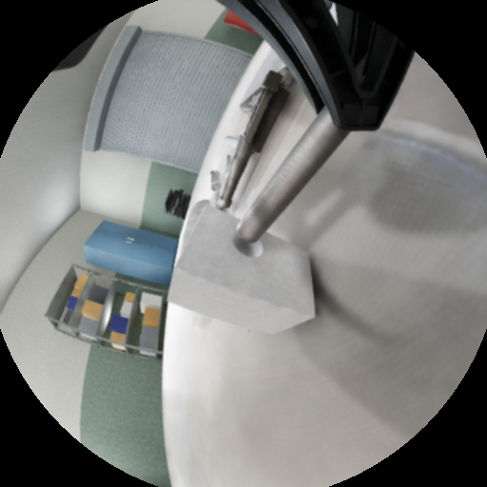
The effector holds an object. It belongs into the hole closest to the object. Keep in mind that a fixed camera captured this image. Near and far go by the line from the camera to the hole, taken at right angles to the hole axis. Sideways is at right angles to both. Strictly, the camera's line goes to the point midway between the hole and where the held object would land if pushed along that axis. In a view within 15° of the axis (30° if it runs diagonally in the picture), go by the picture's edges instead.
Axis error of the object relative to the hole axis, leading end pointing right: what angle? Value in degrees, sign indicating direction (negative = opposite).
-2
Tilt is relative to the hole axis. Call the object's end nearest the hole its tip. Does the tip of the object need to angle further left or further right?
Further right
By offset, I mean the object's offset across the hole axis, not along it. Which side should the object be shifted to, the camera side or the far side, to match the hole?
The far side, 1.7 mm.
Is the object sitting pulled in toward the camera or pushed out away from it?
Pulled in toward the camera, 1.7 mm.
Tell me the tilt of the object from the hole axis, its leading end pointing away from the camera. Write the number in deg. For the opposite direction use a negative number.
-1
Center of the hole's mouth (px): [248, 243]
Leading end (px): [247, 233]
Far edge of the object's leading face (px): [251, 227]
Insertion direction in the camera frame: [-0.43, 0.60, 0.68]
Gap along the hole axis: 5.6 mm
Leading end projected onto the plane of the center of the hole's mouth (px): [241, 241]
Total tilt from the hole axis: 3 degrees
